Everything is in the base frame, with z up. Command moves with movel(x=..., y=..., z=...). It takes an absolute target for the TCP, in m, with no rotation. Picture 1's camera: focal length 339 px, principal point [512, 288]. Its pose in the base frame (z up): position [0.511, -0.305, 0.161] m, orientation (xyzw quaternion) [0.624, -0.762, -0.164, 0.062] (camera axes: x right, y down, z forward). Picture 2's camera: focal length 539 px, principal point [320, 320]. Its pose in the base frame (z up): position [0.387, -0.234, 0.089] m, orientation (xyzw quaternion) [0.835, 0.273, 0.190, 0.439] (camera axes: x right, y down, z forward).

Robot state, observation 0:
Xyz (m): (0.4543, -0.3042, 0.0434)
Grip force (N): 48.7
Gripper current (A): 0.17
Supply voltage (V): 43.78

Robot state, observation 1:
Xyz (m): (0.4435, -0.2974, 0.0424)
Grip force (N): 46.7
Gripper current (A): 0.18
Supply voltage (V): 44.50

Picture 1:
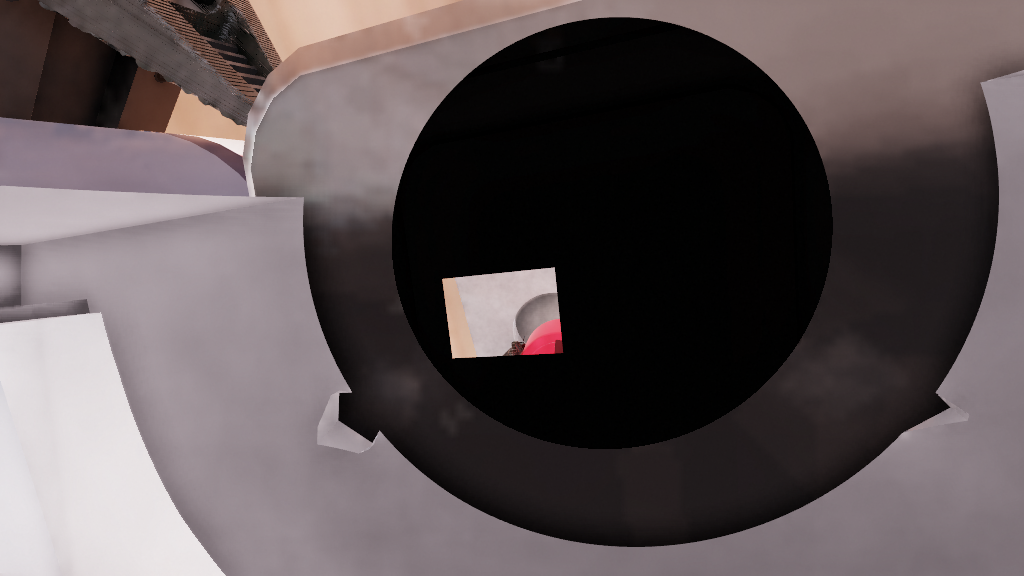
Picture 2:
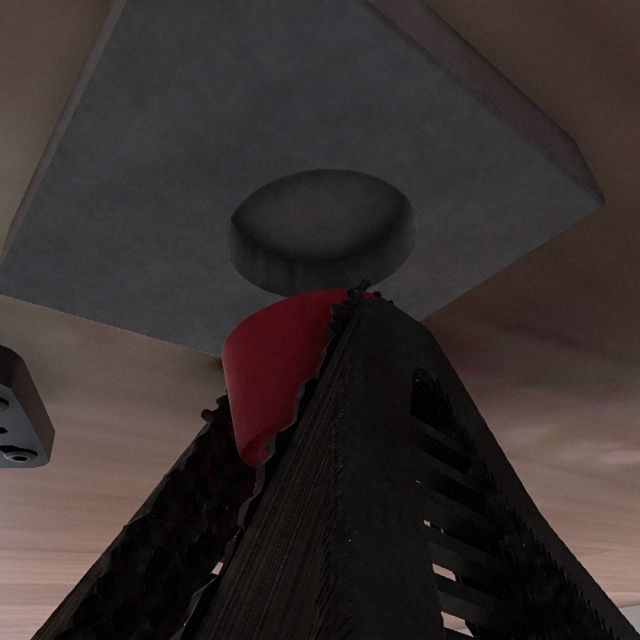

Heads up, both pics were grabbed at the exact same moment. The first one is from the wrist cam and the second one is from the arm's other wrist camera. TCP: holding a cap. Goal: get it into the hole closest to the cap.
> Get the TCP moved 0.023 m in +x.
movel(x=0.4665, y=-0.2974, z=0.0424)

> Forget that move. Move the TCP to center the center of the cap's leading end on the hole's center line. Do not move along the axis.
movel(x=0.4452, y=-0.2935, z=0.0424)

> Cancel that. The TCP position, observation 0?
(0.4543, -0.3042, 0.0434)

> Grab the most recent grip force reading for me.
46.7 N
